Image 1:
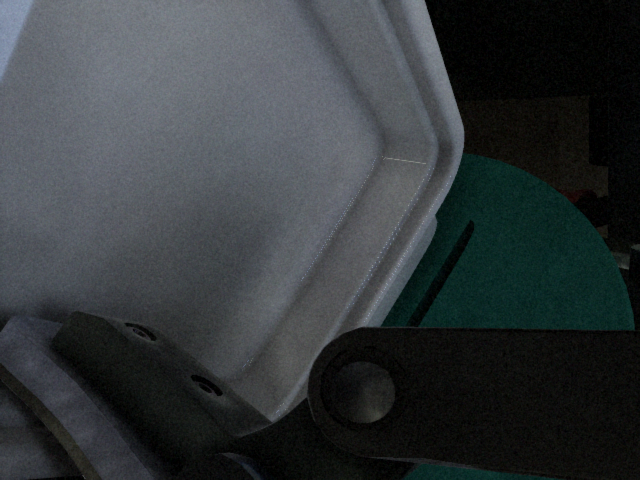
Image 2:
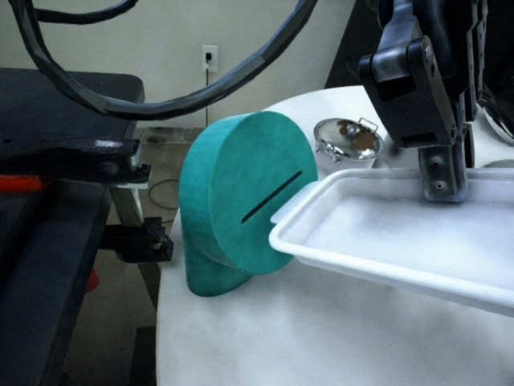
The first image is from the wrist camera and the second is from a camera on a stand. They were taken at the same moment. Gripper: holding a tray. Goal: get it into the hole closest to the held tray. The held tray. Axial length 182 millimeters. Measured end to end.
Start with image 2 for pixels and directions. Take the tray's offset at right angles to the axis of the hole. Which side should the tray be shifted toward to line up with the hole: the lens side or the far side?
the lens side
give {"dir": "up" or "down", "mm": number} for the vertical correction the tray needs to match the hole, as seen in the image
{"dir": "up", "mm": 4}
